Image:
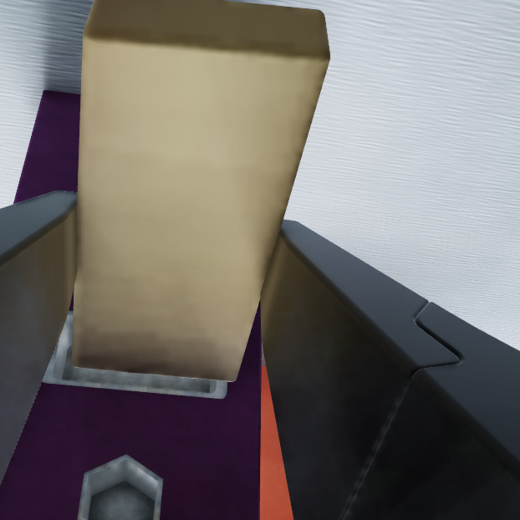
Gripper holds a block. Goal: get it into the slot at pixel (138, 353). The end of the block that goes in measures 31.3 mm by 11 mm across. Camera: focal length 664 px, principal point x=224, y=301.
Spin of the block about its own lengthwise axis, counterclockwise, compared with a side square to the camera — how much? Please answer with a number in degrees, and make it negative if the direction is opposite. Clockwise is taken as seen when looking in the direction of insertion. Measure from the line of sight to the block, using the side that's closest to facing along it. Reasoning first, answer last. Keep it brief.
Across its leading end, its midline runs from x=75, y=345 to x=236, y=360
Square to the camera, that would run from x=75, y=347 to x=236, y=358
So it's rolled about 2° clockwise
Answer: -2
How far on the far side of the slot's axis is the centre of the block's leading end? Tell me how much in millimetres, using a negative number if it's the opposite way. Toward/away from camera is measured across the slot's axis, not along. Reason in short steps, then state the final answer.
Leading end at x=157, y=352, slot at x=138, y=353
Gap along the axis ≈ 24.8 mm
Pushed straight in, it lands at x=151, y=402
Its miss has a component of 48.4 px toward the camera
Scale that way ≈ 4.01 px/mm
Offset = 48.4 / 4.01 = 12.1 mm
Answer: -12.1
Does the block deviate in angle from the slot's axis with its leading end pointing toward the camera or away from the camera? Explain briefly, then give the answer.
Leading end at x=157, y=352
50 mm back along its center line: x=174, y=140
If it were straight, that would be at x=175, y=178
The difference has a component of 41.2 px away from the camera
At about 5.64 px/mm, that's 41.2 / 5.64 = 7.3 mm
Its tail end leans asin(7.3 / 50) = 8° that way, so its leading end points toward the camera
Answer: Toward
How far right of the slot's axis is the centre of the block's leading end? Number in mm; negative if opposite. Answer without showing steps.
3.9
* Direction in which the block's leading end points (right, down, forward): [-0.12, 0.63, 0.76]
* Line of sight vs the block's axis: 35°
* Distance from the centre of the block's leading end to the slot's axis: 12.7 mm
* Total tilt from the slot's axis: 8°
